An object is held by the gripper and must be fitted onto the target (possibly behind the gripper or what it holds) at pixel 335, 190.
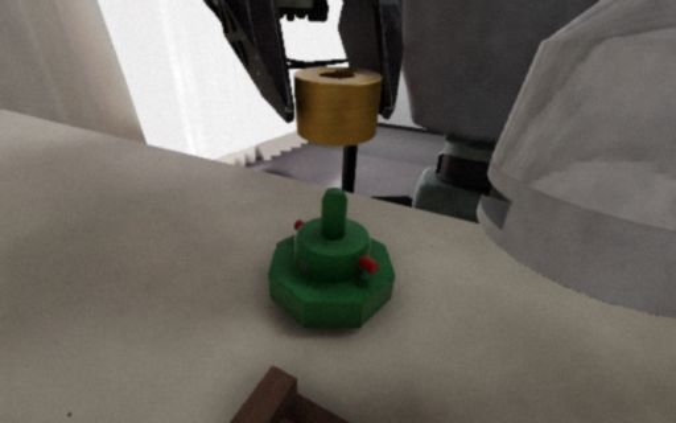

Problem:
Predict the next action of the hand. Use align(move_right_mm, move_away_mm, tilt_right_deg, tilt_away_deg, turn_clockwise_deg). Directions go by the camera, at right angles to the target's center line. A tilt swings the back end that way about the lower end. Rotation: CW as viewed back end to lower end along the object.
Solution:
align(0.5, -7.3, 1, 7, 0)

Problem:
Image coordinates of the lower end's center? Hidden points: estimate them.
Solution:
(336, 130)

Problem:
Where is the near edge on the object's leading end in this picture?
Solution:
(335, 146)

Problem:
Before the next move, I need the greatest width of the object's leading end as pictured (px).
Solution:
80 px

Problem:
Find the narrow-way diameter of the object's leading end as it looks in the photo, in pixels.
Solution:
29 px

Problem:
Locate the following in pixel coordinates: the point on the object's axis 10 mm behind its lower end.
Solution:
(337, 99)

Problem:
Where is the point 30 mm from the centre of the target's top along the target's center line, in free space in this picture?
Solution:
(339, 95)

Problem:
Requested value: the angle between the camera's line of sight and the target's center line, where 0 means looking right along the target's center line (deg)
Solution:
65.8°

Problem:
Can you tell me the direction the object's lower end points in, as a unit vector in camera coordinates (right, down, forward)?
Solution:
[-0.03, 0.81, 0.58]

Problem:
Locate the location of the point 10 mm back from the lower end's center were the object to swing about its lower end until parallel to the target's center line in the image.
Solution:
(337, 98)

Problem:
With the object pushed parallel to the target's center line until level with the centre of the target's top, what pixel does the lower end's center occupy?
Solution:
(334, 182)
